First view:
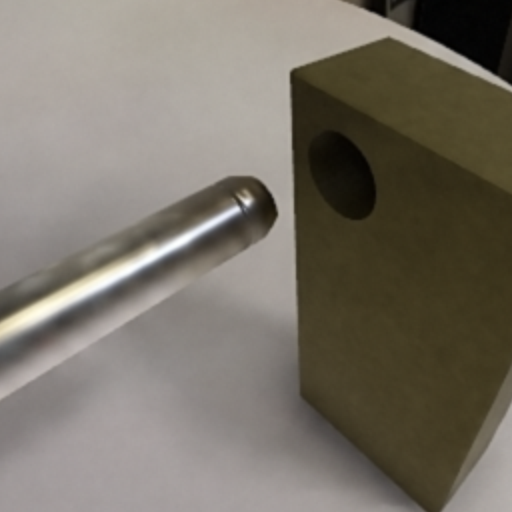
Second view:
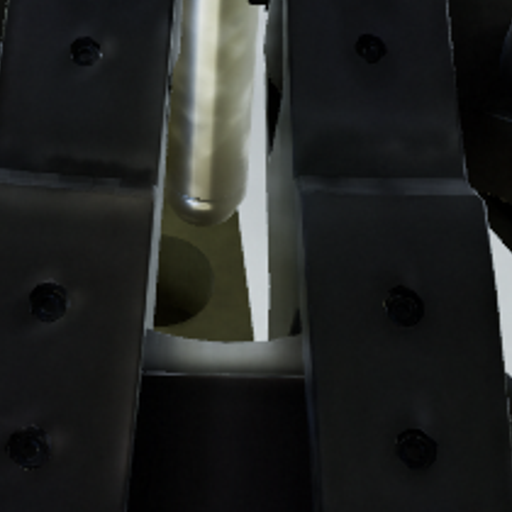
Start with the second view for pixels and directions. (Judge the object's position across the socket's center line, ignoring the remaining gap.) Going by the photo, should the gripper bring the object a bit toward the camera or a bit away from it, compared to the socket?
A bit toward the camera, 2.9 mm.

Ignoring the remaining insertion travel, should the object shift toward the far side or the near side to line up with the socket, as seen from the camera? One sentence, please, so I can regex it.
It should shift toward the near side.

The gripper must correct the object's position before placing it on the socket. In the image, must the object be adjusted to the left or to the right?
To the left

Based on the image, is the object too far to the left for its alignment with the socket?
No
